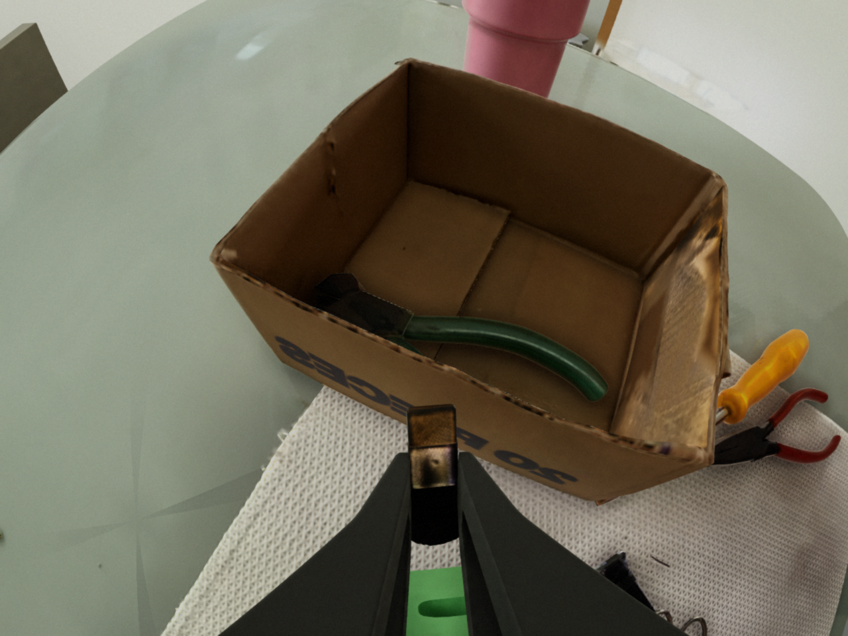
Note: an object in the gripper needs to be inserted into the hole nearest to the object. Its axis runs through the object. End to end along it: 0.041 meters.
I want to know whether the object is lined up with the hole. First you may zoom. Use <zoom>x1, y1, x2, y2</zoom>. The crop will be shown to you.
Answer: <zoom>240, 286, 590, 636</zoom>
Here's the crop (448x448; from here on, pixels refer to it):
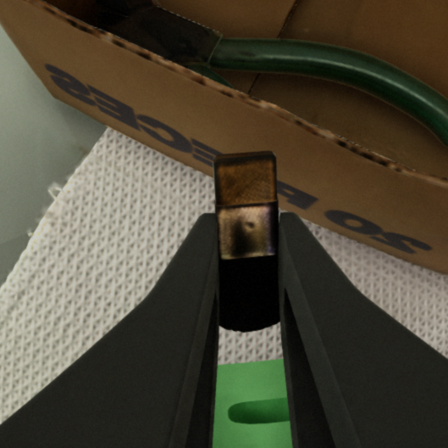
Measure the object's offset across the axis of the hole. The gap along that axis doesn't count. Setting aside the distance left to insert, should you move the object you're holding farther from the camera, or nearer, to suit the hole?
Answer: Nearer
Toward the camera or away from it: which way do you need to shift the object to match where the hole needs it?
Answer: Toward
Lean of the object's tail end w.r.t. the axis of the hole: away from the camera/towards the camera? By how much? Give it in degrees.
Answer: 0°
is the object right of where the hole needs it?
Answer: no
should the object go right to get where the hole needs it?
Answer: yes
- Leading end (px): [251, 327]
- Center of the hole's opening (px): [275, 410]
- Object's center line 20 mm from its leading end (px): [248, 250]
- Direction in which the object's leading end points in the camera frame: [0.04, 0.99, 0.14]
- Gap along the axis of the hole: 26 mm
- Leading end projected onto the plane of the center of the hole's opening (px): [251, 406]
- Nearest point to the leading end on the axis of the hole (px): [278, 330]
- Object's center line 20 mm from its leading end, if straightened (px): [251, 249]
